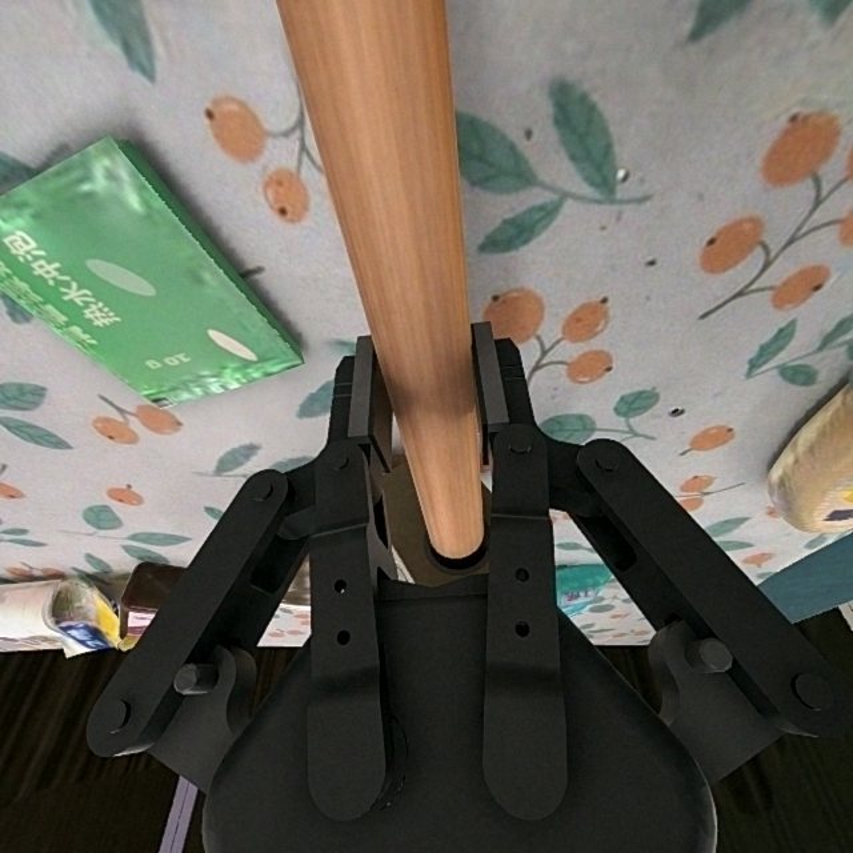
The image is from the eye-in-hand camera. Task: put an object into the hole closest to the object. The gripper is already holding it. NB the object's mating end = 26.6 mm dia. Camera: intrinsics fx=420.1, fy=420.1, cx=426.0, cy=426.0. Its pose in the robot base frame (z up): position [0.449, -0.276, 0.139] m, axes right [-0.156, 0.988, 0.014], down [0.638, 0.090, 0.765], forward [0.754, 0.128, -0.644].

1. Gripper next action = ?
Shift the object 2.7 mm towards the camera. Then slide it straight in.
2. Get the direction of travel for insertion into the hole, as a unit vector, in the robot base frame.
[0.96, 0.29, 0.00]
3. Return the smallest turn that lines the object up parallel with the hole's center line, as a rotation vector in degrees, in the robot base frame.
[0, 1, 0]
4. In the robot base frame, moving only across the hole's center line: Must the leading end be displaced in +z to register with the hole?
Yes
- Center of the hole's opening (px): (458, 540)
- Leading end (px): (456, 533)
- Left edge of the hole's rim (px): (428, 545)
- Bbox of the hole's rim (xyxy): [428, 513, 488, 569]
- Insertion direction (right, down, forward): [0.13, 0.64, 0.76]
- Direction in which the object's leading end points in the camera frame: [0.14, 0.66, 0.74]
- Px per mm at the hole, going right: 2.0
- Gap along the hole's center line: 2.8 mm
